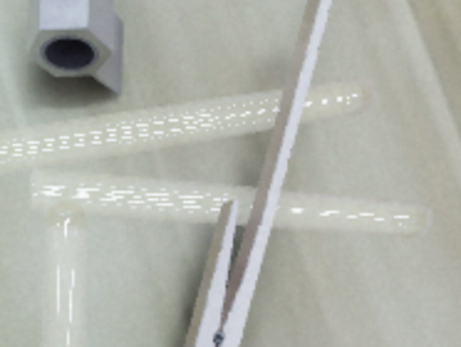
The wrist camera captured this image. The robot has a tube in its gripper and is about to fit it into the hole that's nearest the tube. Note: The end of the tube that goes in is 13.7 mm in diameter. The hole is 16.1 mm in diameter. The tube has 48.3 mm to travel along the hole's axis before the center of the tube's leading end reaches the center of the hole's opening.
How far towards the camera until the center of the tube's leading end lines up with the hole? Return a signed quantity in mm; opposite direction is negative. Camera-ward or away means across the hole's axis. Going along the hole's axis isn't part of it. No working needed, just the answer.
2

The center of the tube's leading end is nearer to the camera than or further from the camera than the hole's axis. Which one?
further

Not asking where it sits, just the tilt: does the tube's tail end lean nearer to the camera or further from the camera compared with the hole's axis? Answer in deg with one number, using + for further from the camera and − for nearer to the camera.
4
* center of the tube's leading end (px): (66, 200)
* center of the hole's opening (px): (69, 54)
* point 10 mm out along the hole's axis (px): (68, 83)
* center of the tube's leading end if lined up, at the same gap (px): (65, 198)
